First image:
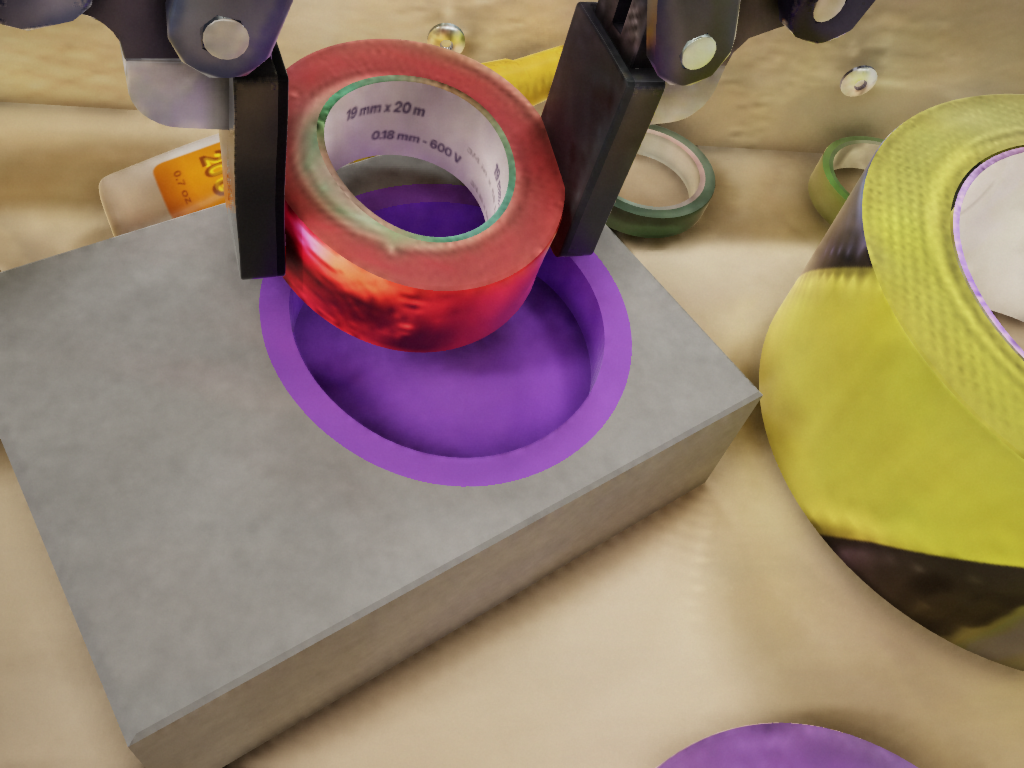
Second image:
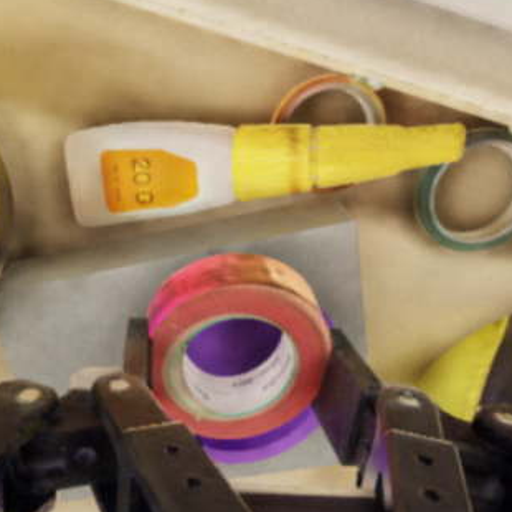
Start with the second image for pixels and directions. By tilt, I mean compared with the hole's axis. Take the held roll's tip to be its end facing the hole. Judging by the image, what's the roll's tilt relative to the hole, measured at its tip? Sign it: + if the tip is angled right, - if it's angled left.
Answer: -2.3°
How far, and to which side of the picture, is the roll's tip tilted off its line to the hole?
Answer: 2.3° to the left
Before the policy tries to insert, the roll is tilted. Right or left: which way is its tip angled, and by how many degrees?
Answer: Left, 2.3 degrees
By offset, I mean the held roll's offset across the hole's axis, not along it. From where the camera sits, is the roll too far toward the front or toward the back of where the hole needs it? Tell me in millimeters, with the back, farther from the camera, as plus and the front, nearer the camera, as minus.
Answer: -18 mm
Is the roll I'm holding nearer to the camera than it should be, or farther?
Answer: It's nearer than it should be.
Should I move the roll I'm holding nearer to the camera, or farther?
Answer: I should move it farther.
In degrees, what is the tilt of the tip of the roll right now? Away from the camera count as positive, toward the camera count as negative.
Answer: -9.4°
